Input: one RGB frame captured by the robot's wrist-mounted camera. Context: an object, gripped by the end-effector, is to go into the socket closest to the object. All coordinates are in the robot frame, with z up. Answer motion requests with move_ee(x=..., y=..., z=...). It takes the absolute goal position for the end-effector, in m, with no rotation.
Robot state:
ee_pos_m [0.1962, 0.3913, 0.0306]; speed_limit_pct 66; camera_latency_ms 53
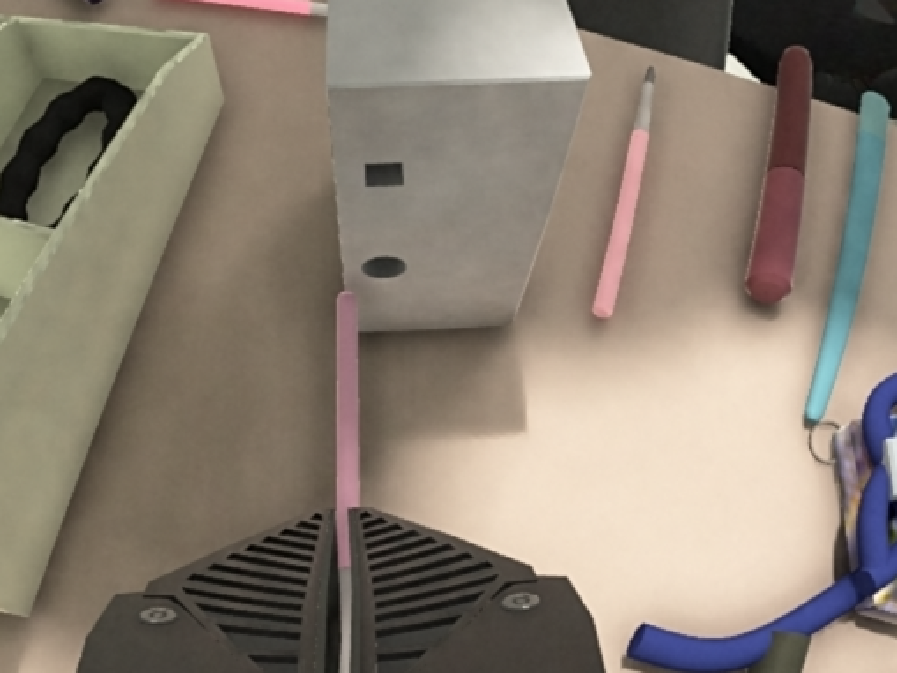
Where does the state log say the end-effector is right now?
[0.1962, 0.3913, 0.0306]
